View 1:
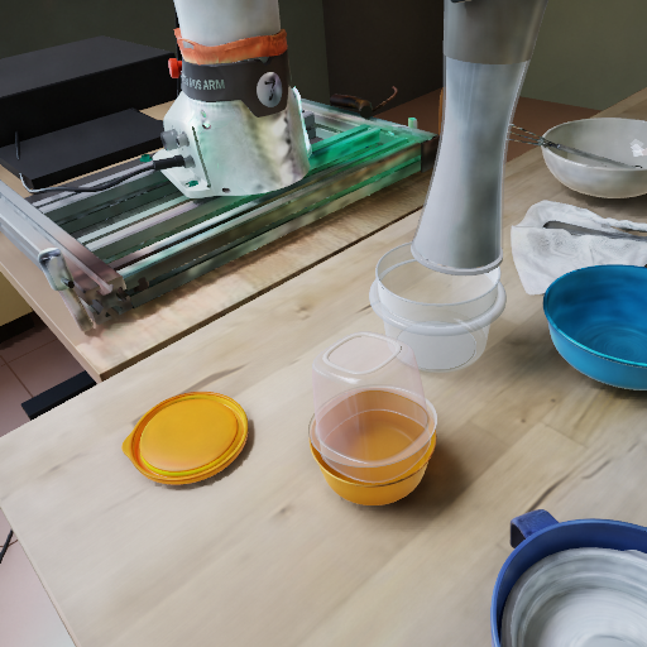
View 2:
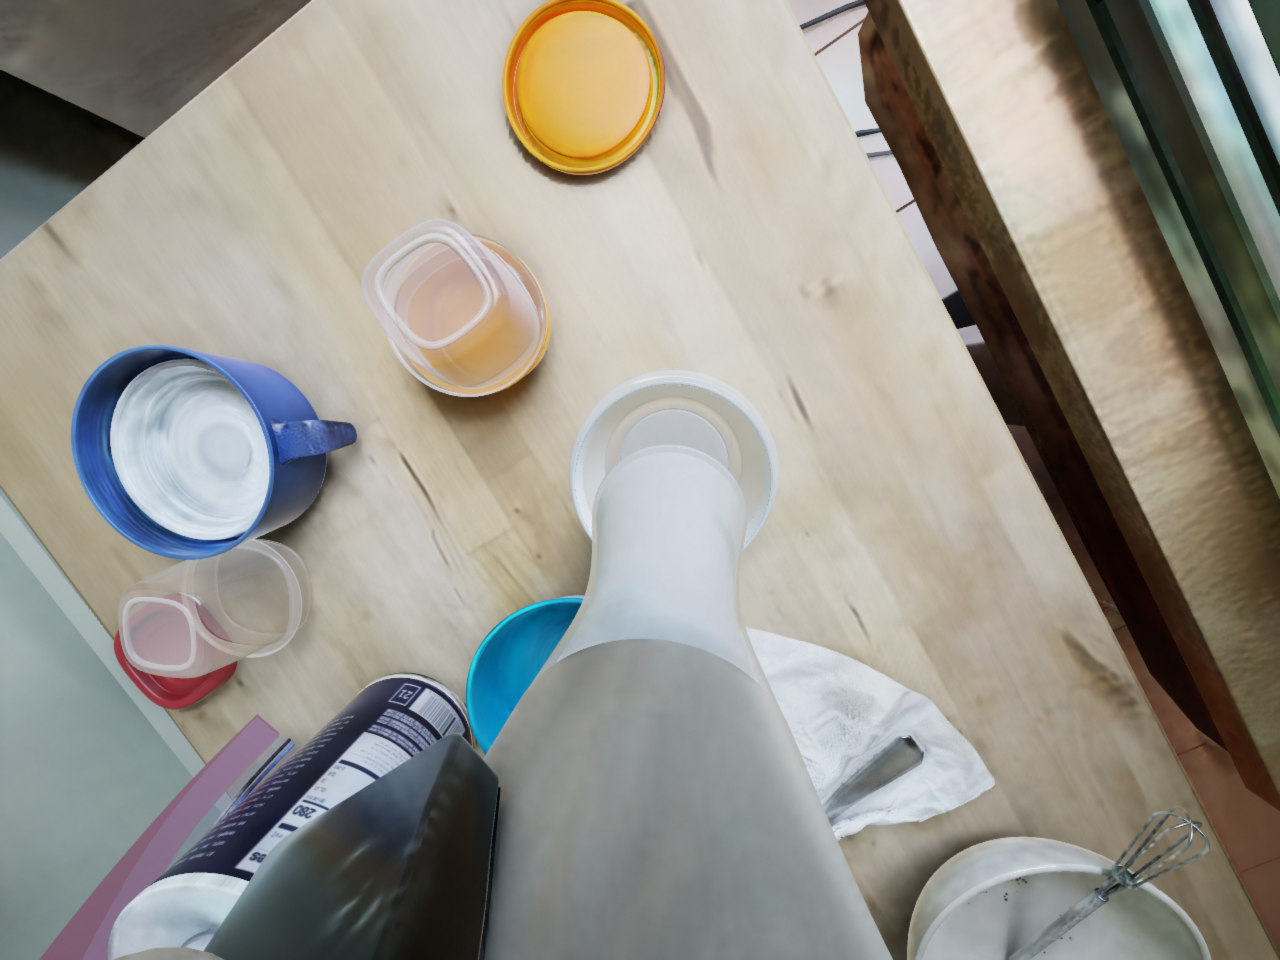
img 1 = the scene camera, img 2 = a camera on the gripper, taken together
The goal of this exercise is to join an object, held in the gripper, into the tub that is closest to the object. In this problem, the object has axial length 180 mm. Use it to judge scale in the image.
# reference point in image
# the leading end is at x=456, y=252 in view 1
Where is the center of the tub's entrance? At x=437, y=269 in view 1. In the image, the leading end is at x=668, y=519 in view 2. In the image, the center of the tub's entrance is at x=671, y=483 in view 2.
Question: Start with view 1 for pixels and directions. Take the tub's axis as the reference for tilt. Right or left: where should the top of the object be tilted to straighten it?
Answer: left
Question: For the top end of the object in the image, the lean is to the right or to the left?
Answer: right
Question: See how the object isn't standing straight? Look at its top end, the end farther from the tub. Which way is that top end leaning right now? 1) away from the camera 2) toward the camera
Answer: 1
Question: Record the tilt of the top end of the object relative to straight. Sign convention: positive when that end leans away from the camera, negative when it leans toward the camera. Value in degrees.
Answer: 2°
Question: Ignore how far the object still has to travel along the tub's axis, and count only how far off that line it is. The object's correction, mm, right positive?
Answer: -12.5 mm
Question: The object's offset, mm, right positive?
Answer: 12.5 mm
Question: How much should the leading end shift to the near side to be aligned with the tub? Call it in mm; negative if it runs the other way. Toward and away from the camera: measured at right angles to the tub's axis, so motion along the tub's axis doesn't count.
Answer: +4.0
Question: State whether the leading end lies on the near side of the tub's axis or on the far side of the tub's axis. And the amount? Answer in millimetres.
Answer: Far side, 4.0 mm
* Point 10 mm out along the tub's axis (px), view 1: x=437, y=256
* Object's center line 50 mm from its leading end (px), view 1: x=466, y=184
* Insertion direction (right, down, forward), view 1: [0.09, 0.80, 0.60]
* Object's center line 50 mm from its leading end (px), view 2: x=664, y=572
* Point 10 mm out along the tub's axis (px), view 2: x=671, y=487
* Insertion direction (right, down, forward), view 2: [0.08, -0.16, 0.98]
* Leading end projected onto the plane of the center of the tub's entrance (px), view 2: x=669, y=513
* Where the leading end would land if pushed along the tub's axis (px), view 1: x=455, y=266
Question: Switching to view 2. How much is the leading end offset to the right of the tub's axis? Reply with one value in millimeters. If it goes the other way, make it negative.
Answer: -0.8
